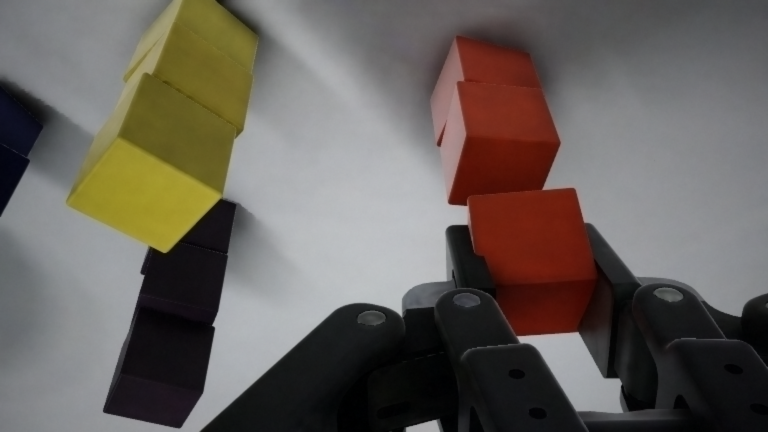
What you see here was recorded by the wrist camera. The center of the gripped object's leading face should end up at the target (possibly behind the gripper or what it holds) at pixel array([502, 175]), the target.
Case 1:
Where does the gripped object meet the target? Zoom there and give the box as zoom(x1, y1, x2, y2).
zoom(390, 20, 710, 340)
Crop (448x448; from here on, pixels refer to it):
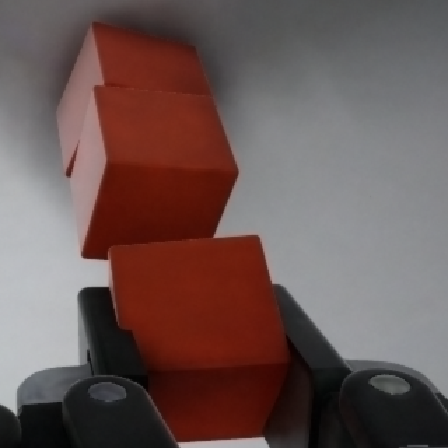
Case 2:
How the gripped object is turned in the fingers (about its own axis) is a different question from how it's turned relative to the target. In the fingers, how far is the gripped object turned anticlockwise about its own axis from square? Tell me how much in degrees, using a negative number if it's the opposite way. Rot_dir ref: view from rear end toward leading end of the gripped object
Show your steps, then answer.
Across its leading end, its midline runs from [107, 288] to [250, 277]
Square in the fingers, that would run from [108, 284] to [249, 281]
So it's rolled about 5° anticlockwise
Answer: 5
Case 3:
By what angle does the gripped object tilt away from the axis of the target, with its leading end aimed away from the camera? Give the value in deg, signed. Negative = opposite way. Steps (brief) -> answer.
If it were straight, the gripped object would be seen about 47° from end-on
It's seen about 54° from end-on
Its rear end leans 54 - 47 = 7° further from the camera, so its leading end points nearer to the camera
Answer: -7
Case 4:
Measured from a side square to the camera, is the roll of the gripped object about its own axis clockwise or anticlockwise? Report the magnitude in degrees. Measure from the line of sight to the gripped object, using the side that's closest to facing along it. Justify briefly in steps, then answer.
Across its leading end, its midline runs from [107, 288] to [250, 277]
Square to the camera, that would run from [108, 295] to [251, 270]
So it's rolled about 9° clockwise
Answer: Clockwise, 9°
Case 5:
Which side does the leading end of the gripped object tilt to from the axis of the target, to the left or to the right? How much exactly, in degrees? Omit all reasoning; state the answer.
Right, 3°
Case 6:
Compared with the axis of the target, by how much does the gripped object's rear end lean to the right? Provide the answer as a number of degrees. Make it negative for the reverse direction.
-3
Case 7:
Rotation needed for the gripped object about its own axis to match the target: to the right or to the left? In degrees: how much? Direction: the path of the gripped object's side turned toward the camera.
Right, 14°
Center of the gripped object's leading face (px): [179, 283]
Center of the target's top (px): [157, 217]
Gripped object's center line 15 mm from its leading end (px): [192, 353]
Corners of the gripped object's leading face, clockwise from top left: [107, 244], [260, 232], [242, 317], [108, 327]
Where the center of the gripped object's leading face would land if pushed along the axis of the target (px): [162, 216]
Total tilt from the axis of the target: 8°
